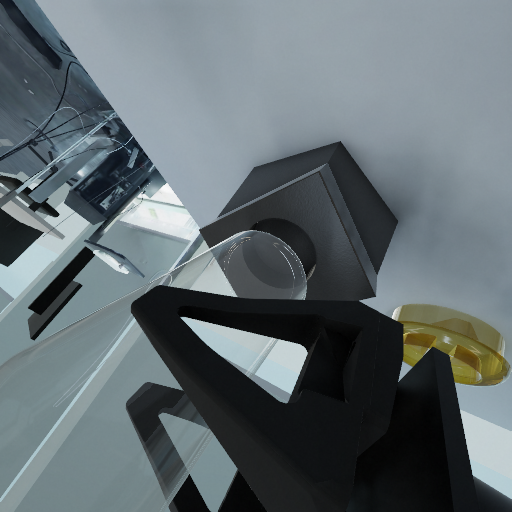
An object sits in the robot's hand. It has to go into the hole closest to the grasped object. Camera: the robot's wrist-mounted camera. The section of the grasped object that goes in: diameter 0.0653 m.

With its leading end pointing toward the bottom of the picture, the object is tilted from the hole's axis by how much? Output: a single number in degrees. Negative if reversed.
+3
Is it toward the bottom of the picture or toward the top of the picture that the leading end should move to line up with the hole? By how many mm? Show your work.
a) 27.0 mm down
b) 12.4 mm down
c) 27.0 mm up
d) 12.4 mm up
Leading end at (261, 276), hole at (277, 255)
Gap along the axis ≈ 57.5 mm
Pushed straight in, it lands at (285, 243)
Its miss has a component of 13.3 px toward the top of the picture
Scale that way ≈ 1.07 px/mm
Offset = 13.3 / 1.07 = 12.4 mm
=> b
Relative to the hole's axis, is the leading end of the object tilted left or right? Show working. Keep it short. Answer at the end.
Leading end at (261, 276)
50 mm back along its center line: (218, 315)
If it were straight, that would be at (227, 322)
The difference has a component of 9.5 px left
At about 1.76 px/mm, that's 9.5 / 1.76 = 5.4 mm
Its back end leans asin(5.4 / 50) = 6° that way, so its leading end points right
=> right
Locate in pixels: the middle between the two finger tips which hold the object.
(138, 351)
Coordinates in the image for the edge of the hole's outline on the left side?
(242, 248)
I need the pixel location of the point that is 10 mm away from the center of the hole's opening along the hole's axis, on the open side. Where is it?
(273, 260)
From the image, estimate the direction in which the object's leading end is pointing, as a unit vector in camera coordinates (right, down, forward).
[0.47, -0.35, 0.81]
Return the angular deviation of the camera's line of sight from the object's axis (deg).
38°
